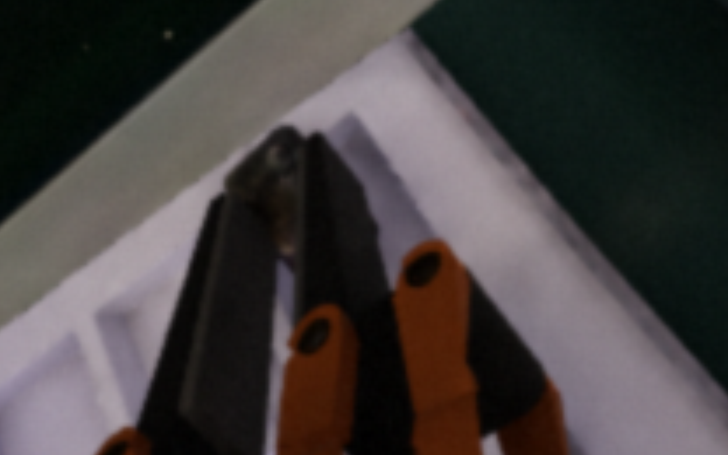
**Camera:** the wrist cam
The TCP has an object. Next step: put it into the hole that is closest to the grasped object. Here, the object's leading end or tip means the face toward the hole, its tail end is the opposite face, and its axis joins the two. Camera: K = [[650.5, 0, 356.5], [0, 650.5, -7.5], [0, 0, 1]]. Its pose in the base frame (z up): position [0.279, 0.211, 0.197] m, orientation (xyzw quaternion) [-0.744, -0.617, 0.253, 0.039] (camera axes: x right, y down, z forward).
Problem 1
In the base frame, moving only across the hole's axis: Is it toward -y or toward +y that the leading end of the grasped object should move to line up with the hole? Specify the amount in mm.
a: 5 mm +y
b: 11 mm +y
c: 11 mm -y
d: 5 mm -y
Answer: a

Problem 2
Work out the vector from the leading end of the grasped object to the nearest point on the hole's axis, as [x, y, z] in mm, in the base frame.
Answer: [8.3, 5.1, 0.0]

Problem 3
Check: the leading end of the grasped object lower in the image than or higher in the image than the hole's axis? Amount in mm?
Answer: Higher, 7 mm

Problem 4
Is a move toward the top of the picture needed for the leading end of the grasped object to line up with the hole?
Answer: No

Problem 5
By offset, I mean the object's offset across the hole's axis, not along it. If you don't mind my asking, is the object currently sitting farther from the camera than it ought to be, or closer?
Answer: farther

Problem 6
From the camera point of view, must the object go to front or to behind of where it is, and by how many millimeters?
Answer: To front, 7 mm

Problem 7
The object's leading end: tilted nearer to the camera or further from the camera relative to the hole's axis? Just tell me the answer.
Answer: Further

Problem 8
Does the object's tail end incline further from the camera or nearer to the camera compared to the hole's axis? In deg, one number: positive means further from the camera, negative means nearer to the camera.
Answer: -13

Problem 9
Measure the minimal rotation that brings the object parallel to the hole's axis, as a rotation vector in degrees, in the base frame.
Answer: [7, -20, 0]

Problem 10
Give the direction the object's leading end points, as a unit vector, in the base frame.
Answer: [-0.34, -0.12, -0.93]
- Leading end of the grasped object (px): [300, 206]
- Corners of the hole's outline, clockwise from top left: [230, 205], [353, 108], [465, 277], [321, 387]
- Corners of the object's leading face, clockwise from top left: [219, 181], [287, 117], [386, 232], [314, 296]
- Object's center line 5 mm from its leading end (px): [296, 211]
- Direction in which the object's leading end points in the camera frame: [0.16, 0.06, 0.99]
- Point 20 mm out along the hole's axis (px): [310, 235]
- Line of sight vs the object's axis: 20°
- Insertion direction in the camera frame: [0.33, 0.37, 0.87]
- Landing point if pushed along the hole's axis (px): [319, 210]
